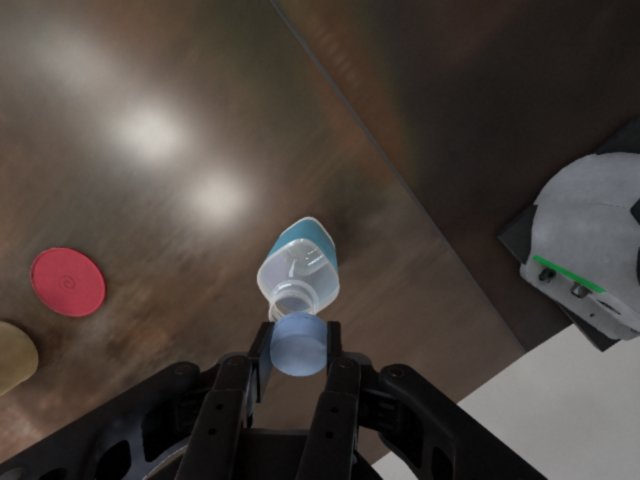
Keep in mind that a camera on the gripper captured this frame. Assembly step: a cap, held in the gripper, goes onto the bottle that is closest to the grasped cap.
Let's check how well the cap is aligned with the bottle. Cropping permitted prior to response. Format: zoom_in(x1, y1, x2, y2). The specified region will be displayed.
zoom_in(260, 270, 380, 390)
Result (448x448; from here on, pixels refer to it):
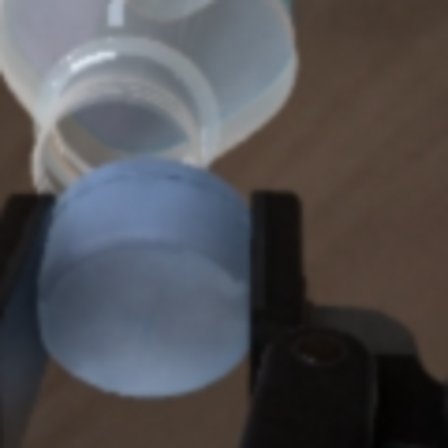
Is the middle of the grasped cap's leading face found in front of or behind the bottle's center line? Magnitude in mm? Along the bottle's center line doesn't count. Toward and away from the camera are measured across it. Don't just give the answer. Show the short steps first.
Leading end at (153, 238), bottle at (115, 172)
Gap along the axis ≈ 14.3 mm
Pushed straight on, it lands at (160, 188)
Its miss has a component of 7.9 px away from the viewer
Scale that way ≈ 5.64 px/mm
Offset = 7.9 / 5.64 = 1.4 mm
Final answer: Behind, 1.4 mm
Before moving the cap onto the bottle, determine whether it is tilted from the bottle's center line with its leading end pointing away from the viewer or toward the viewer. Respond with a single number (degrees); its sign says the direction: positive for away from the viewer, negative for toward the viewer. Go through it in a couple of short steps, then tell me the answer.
Leading end at (153, 238)
10 mm back along its center line: (148, 291)
If it were straight, that would be at (147, 280)
The difference has a component of 11.7 px away from the viewer
At about 6.3 px/mm, that's 11.7 / 6.3 = 1.9 mm
Its rear end leans asin(1.9 / 10) = 11° that way, so its leading end points toward the viewer
Final answer: -11
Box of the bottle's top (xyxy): [32, 95, 199, 246]
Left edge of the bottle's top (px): (32, 157)
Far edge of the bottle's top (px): (103, 245)
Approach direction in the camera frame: [0.02, -0.26, 0.97]
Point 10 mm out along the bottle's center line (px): (108, 206)
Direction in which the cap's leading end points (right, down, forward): [0.02, -0.44, 0.90]
